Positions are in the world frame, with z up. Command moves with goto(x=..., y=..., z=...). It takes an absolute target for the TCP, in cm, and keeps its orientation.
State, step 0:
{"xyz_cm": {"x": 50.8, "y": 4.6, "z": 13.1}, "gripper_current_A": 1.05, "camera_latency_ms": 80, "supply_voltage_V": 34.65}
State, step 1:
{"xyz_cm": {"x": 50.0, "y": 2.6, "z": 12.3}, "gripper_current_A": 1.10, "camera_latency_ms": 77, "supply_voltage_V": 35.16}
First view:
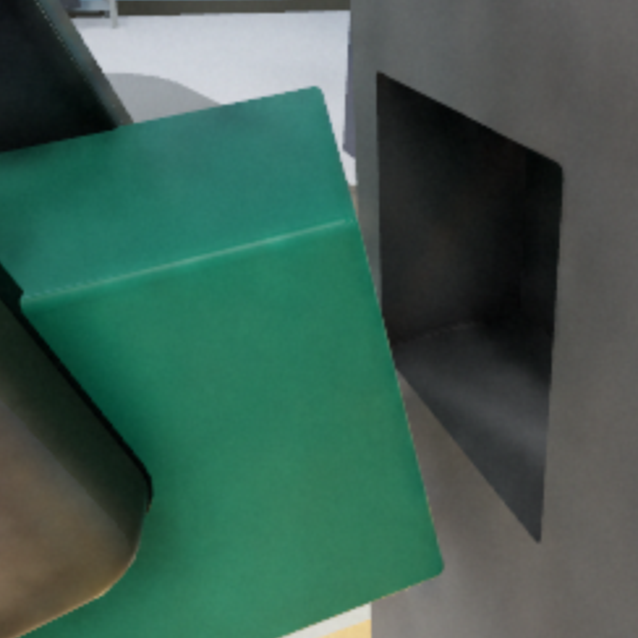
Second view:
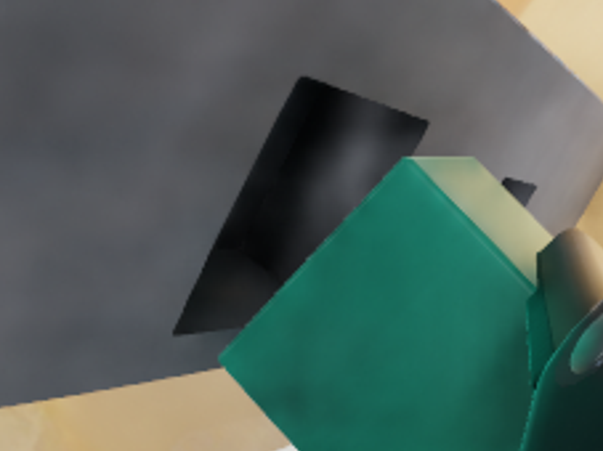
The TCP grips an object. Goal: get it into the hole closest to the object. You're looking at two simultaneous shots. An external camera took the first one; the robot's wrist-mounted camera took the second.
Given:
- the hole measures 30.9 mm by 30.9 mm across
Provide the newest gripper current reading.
1.10 A
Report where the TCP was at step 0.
{"x": 50.8, "y": 4.6, "z": 13.1}
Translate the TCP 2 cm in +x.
goto(x=52.0, y=2.6, z=12.3)
